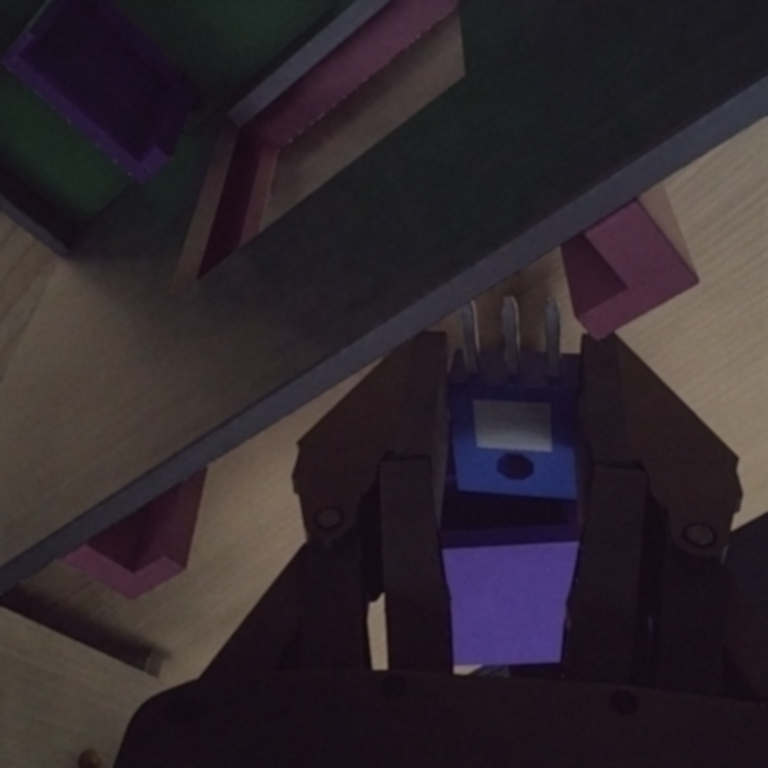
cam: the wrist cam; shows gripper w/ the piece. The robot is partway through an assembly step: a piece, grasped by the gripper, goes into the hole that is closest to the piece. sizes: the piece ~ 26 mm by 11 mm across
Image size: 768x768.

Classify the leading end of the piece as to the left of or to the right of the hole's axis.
right

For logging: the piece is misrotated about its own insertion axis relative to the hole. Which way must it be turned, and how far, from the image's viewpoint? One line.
counterclockwise 11 degrees

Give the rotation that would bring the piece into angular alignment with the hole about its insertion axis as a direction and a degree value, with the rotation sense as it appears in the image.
anticlockwise 11 deg

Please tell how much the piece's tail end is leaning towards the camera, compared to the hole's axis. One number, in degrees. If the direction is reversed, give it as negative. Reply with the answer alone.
-2

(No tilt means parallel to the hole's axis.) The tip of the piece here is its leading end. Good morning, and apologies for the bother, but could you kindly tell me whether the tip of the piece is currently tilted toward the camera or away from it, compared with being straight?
Toward

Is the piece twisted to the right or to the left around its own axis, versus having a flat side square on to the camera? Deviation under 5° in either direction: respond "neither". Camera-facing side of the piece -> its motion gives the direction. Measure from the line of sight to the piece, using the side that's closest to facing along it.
left

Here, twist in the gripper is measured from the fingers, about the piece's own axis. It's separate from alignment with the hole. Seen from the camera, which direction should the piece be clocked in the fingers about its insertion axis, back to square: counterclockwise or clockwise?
counterclockwise

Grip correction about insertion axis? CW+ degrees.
-6°

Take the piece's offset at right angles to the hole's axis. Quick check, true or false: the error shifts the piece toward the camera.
False

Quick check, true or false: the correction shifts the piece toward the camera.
True

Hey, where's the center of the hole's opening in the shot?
(494, 499)

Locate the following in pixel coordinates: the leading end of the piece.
(519, 476)

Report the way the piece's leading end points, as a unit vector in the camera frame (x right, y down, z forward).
[0.13, 0.75, 0.65]

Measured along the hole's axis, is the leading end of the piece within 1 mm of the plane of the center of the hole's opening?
yes

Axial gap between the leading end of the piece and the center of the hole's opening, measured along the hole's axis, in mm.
1.0 mm

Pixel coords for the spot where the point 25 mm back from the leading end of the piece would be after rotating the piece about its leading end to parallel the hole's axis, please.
(516, 395)

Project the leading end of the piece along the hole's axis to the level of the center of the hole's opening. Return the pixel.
(519, 479)
